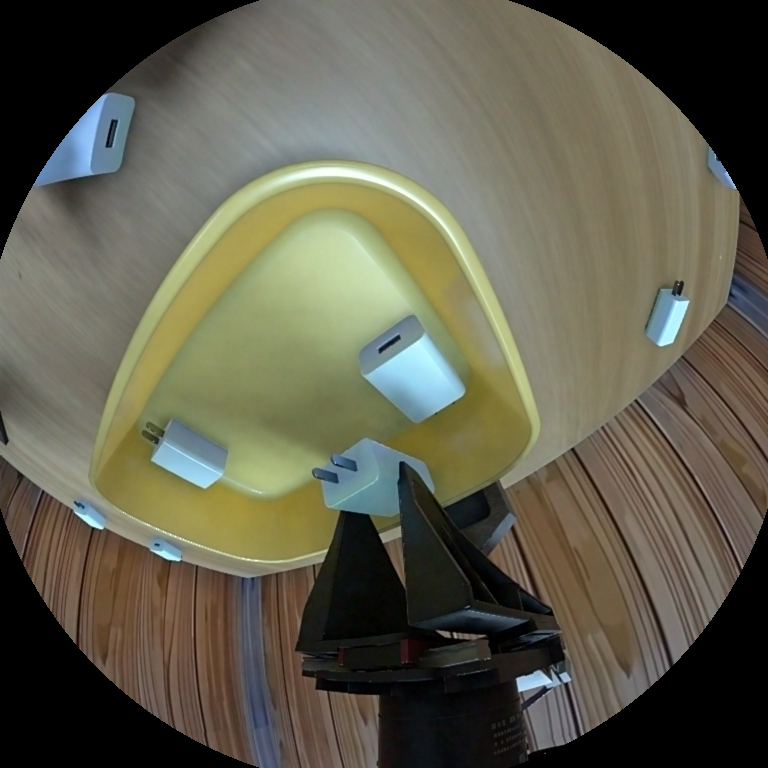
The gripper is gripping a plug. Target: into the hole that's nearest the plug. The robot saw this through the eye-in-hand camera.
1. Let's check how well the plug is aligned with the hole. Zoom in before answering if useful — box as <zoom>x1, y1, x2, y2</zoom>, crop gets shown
<zoom>240, 340, 520, 620</zoom>
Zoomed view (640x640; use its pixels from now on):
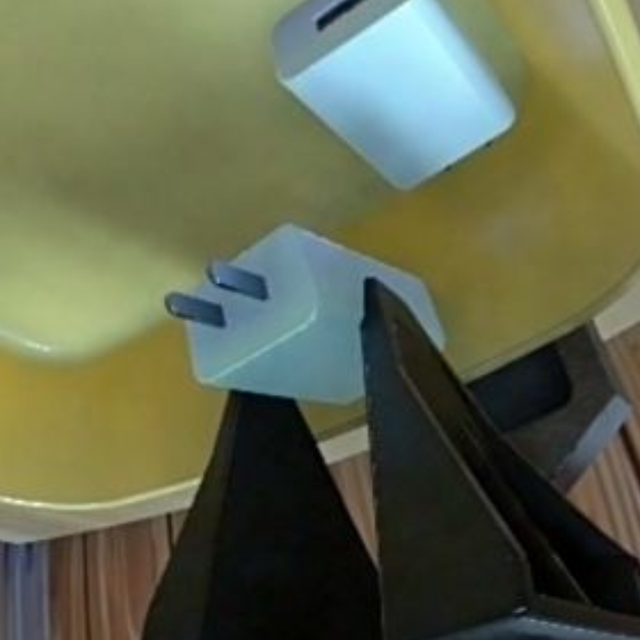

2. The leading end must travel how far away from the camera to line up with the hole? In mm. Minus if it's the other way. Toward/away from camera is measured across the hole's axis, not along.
-15.4
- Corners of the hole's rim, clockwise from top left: [426, 374], [543, 316], [578, 400], [450, 457]
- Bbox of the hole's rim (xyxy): [426, 316, 578, 457]
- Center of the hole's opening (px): [498, 388]
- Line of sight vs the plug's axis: 36°
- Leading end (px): [378, 341]
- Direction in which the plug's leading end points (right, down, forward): [0.62, 0.42, 0.66]
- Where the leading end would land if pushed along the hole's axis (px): [452, 379]
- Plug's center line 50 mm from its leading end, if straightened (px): [248, 270]

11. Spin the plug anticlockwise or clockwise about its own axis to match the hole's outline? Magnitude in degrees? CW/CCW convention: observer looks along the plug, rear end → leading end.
Clockwise, 2°

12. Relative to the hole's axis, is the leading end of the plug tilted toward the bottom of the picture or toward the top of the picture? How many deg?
Up, 8°
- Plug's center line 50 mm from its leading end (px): [234, 303]
